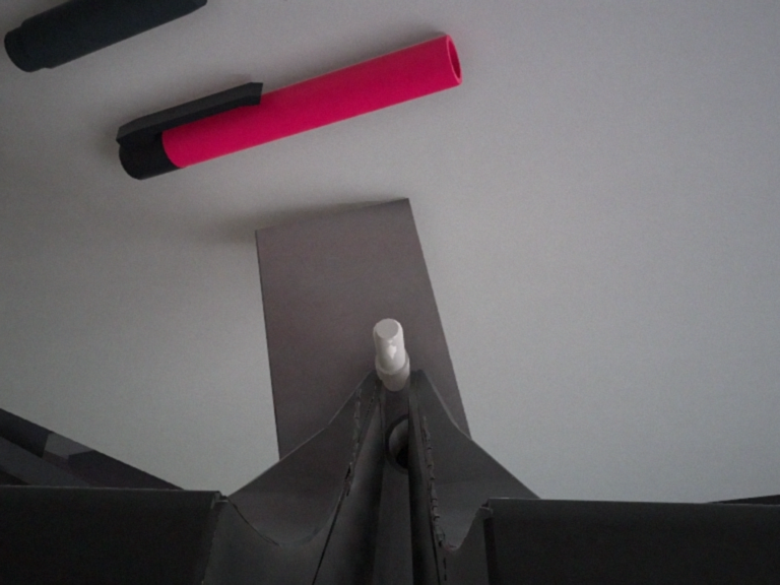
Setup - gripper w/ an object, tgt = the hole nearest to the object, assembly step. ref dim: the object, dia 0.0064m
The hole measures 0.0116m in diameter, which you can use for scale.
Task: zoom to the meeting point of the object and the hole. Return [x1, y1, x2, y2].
[270, 260, 500, 490]
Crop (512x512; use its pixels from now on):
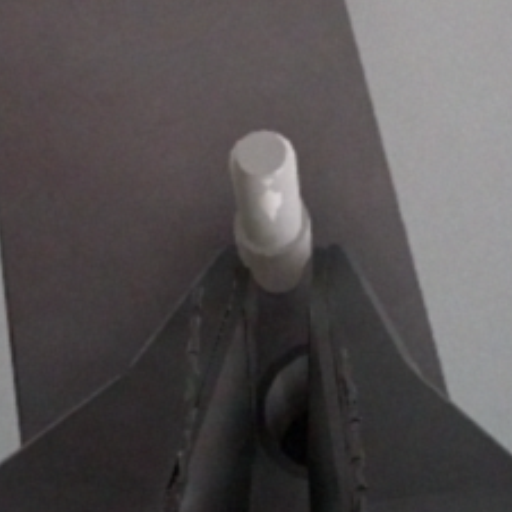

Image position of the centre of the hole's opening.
(326, 409)

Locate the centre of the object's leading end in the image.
(278, 270)

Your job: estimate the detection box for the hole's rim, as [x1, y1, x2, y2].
[265, 351, 387, 470]

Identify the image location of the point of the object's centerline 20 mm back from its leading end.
(263, 165)

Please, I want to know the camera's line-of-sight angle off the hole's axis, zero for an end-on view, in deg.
21 deg

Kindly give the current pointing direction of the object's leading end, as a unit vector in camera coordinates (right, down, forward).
[0.07, 0.52, 0.85]

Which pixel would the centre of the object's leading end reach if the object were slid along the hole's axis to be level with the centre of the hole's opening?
(291, 329)

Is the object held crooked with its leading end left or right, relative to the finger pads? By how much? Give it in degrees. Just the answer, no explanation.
right, 2 deg

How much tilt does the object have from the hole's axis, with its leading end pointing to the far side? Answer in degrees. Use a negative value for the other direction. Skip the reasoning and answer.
2

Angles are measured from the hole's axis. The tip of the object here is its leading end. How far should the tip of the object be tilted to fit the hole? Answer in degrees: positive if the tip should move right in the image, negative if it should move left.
+2°

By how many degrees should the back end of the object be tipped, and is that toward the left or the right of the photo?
2°, toward the left.

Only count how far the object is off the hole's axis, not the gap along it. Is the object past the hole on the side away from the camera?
Yes

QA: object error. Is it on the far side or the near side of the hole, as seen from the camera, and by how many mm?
Far side, 8.6 mm

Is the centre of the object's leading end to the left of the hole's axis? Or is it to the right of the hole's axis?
left

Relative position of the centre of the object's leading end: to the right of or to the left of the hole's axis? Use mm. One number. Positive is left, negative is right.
1.8
